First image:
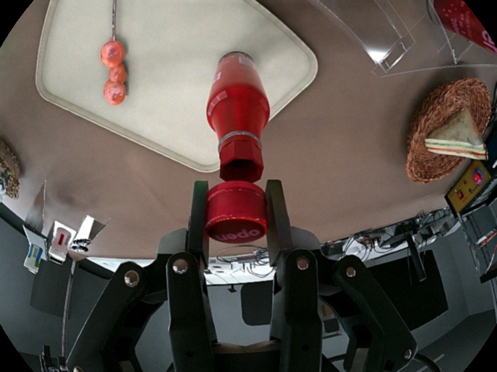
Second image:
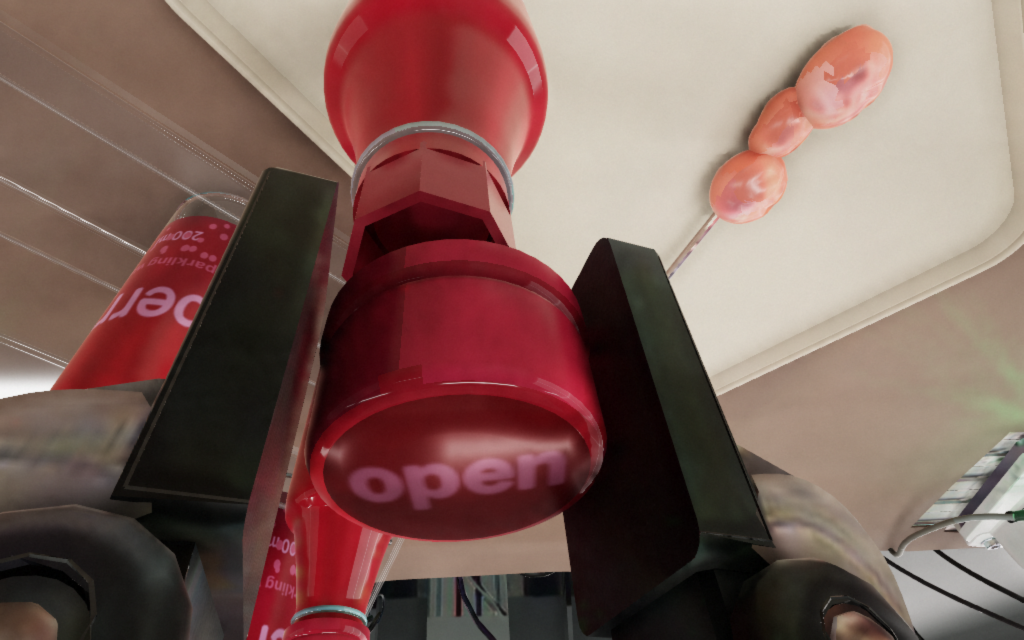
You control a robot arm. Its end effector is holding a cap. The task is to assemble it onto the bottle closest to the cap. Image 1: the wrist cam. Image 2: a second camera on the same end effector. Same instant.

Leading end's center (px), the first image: (236, 200)
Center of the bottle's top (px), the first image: (241, 172)
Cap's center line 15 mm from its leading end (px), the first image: (236, 228)
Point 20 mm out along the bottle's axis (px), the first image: (243, 204)
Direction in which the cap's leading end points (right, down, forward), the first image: [-0.05, -0.77, 0.64]
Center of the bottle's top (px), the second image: (430, 269)
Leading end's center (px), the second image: (457, 344)
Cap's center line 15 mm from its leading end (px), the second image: (460, 456)
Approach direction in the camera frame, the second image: [-0.08, -0.66, 0.74]
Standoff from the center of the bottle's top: 16.3 mm
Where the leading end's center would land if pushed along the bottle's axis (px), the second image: (456, 261)
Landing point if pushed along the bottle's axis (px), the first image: (235, 175)
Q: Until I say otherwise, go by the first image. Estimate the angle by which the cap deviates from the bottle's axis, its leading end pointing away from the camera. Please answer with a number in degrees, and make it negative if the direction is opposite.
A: 1
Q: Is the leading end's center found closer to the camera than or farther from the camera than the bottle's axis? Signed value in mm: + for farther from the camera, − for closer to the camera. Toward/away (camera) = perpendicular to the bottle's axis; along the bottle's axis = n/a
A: 2.0
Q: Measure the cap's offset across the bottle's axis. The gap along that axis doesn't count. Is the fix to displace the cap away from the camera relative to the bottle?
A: No
